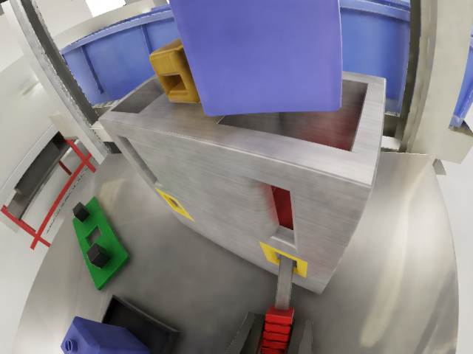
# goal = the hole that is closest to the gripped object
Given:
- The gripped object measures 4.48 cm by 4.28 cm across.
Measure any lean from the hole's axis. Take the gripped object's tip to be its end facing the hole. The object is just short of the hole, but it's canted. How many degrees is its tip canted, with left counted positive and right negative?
+3°
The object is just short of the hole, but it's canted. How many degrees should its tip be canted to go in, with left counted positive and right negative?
-3°
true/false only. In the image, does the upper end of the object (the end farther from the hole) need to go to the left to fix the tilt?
true
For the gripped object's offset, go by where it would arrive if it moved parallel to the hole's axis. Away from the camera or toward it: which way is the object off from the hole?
away
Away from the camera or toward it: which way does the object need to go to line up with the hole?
toward
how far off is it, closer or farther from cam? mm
farther, 3.5 mm
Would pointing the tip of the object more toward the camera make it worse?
Yes
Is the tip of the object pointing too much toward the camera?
Yes
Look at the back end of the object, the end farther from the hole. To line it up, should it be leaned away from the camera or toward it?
Toward it
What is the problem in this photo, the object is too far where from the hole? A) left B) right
A
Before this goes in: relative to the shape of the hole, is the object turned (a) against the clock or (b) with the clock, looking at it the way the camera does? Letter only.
a
